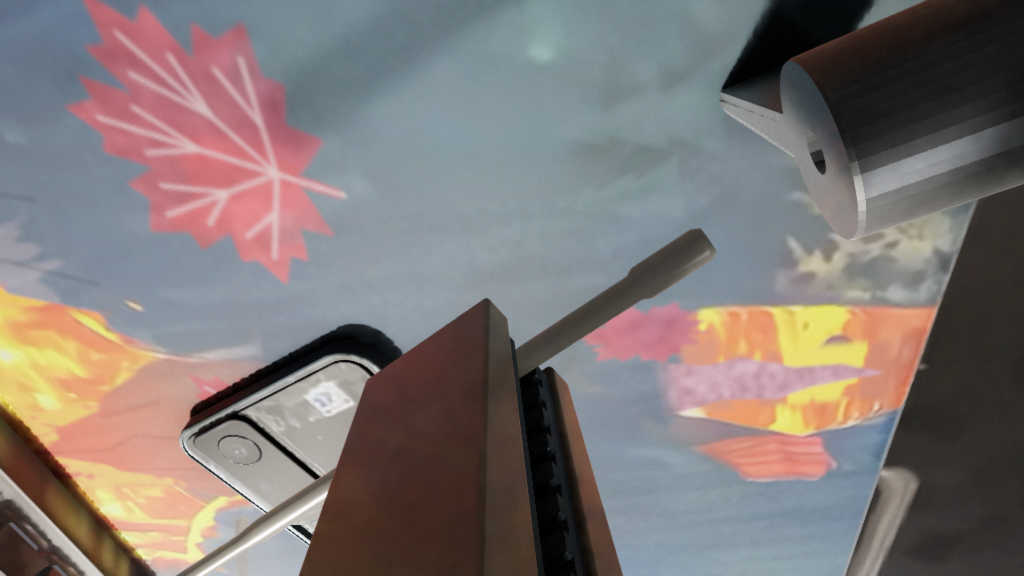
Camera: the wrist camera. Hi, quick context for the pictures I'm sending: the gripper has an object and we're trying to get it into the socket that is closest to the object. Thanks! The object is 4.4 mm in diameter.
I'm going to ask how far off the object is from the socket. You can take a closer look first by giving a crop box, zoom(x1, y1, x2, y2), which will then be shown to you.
zoom(400, 40, 860, 500)
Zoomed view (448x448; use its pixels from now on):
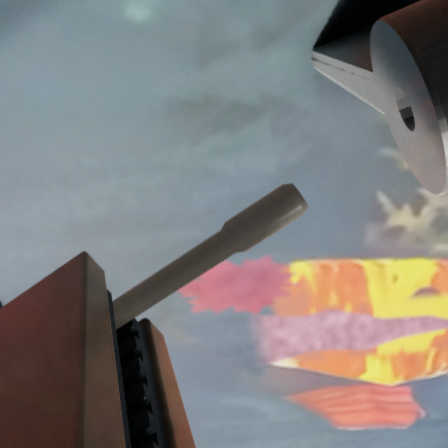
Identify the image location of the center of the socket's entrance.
[404, 109]
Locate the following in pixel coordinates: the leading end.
[300, 194]
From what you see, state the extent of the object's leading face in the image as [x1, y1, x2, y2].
[289, 179, 310, 209]
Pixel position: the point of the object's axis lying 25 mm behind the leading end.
[129, 305]
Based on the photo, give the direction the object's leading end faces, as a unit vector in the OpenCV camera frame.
[0.80, -0.55, -0.24]
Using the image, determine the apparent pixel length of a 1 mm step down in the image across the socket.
9.3
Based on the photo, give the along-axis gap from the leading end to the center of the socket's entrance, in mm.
12.9 mm
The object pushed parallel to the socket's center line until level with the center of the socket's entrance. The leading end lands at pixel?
[414, 153]
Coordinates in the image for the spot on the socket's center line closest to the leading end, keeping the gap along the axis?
[286, 154]
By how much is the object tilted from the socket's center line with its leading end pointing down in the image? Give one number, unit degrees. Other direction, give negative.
-14
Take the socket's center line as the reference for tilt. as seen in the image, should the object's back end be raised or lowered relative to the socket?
it should be raised.
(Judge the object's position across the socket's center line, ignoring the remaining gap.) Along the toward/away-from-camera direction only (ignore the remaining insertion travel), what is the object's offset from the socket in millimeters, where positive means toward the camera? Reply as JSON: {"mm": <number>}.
{"mm": -2.5}
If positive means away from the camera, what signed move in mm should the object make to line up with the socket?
-2.5 mm
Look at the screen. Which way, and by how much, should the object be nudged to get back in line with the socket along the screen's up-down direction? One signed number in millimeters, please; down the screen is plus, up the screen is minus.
-5.0 mm
